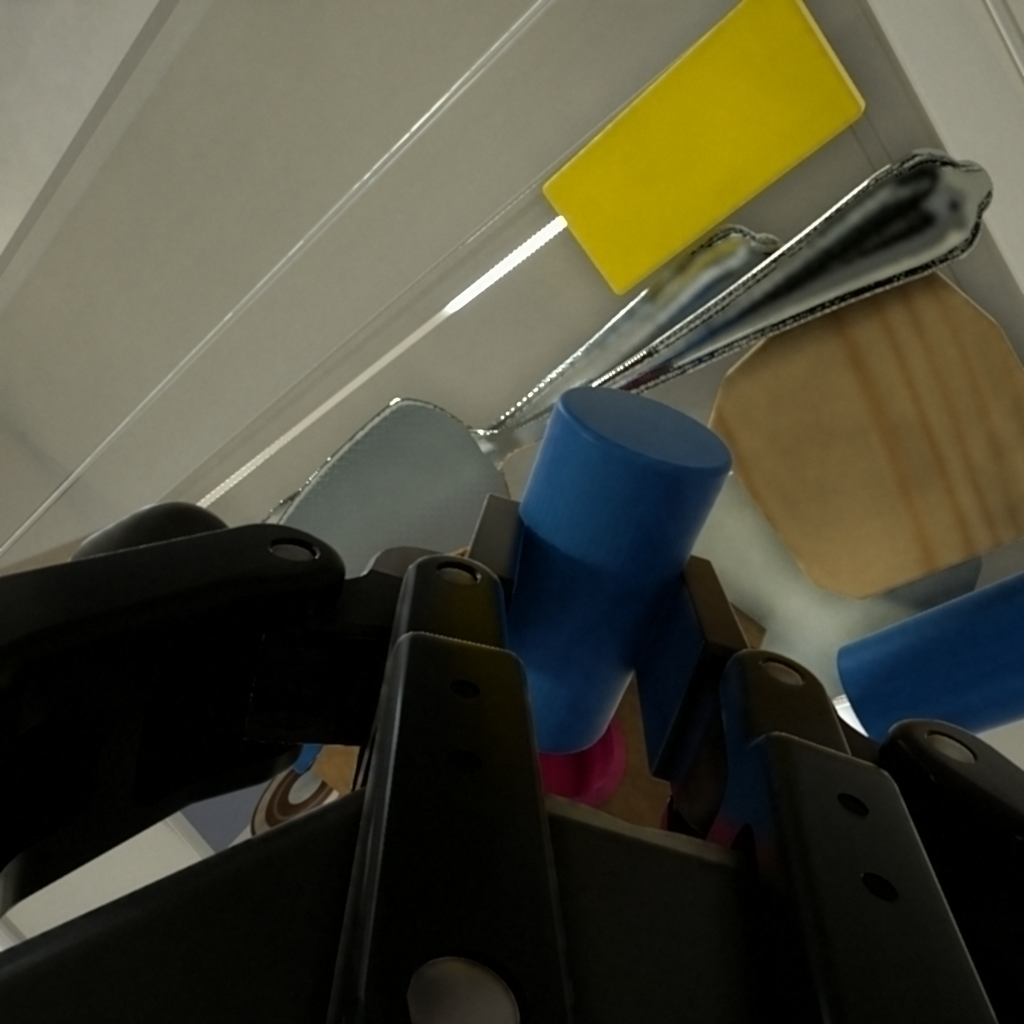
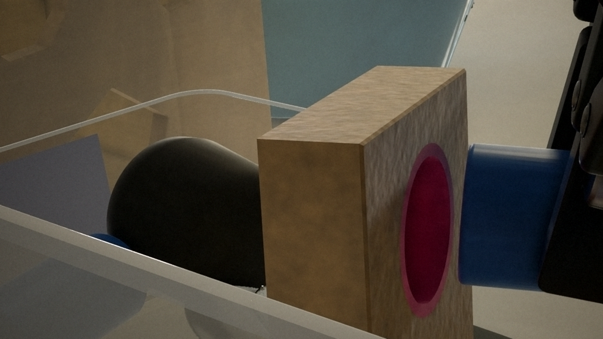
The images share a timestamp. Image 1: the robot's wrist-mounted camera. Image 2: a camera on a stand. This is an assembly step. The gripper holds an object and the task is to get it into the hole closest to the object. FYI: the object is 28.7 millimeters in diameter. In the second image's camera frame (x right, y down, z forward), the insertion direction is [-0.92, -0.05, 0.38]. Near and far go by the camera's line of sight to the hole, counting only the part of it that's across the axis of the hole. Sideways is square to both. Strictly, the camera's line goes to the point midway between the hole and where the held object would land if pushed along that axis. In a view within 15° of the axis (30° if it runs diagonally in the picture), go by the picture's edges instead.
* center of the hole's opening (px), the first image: (546, 723)
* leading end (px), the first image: (534, 697)
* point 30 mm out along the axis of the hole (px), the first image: (627, 630)
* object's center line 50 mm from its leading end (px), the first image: (629, 466)
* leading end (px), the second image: (463, 213)
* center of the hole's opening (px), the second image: (428, 230)
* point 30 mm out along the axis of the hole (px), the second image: (576, 240)
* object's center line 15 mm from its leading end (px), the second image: (538, 219)
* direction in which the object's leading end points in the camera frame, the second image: [-0.99, -0.08, 0.15]
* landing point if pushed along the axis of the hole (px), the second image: (435, 211)
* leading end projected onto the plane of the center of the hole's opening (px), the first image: (520, 714)
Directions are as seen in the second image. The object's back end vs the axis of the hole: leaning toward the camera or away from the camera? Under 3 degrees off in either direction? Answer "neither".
away
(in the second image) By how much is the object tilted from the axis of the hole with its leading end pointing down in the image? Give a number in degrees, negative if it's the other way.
-1
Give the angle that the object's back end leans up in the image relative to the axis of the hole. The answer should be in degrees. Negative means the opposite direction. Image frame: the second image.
-1
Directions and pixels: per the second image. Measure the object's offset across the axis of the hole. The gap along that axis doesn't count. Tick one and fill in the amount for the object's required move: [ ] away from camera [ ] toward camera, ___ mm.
Toward camera, 4 mm
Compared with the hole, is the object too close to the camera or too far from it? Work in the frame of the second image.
Too far
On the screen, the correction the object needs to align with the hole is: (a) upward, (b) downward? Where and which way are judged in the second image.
(b) downward
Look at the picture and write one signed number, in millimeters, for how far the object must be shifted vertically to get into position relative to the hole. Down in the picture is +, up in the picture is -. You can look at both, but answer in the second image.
+4 mm
